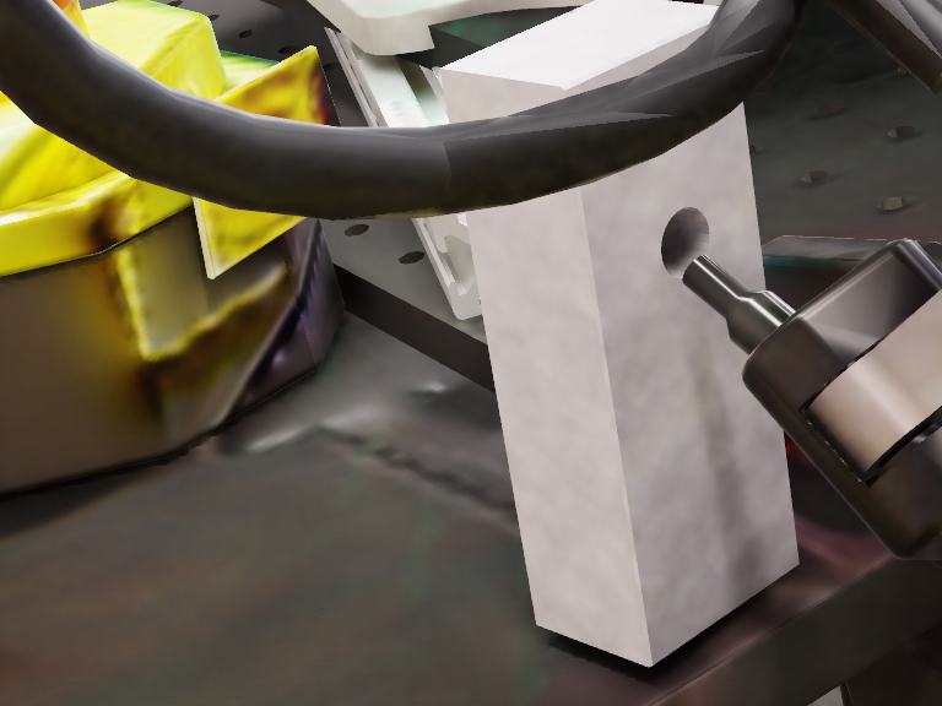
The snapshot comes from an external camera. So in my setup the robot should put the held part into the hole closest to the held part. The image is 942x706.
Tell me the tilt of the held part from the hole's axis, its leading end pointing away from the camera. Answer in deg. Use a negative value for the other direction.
-8
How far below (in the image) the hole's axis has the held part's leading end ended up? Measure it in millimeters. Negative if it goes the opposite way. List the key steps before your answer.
Leading end at (696, 270), hole at (685, 242)
Gap along the axis ≈ 4.5 mm
Pushed straight in, it lands at (675, 265)
Its miss has a component of 24.7 px down in the image
Scale that way ≈ 6.27 px/mm
Offset = 24.7 / 6.27 = 3.9 mm
Answer: 3.9
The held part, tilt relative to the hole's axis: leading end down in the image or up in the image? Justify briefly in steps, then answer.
Leading end at (696, 270)
10 mm back along its center line: (739, 306)
If it were straight, that would be at (744, 281)
The difference has a component of 26.2 px down in the image
At about 6.43 px/mm, that's 26.2 / 6.43 = 4.1 mm
Its rear end leans asin(4.1 / 10) = 24° that way, so its leading end points up in the image
Answer: up
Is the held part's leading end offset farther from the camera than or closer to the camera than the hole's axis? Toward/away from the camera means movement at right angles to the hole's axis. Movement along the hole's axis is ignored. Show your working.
Leading end at (696, 270), hole at (685, 242)
Gap along the axis ≈ 4.5 mm
Pushed straight in, it lands at (675, 265)
Its miss has a component of 5.5 px closer to the camera
Scale that way ≈ 4.07 px/mm
Offset = 5.5 / 4.07 = 1.4 mm
Answer: closer
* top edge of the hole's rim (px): (693, 207)
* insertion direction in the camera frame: [-0.69, -0.19, 0.70]
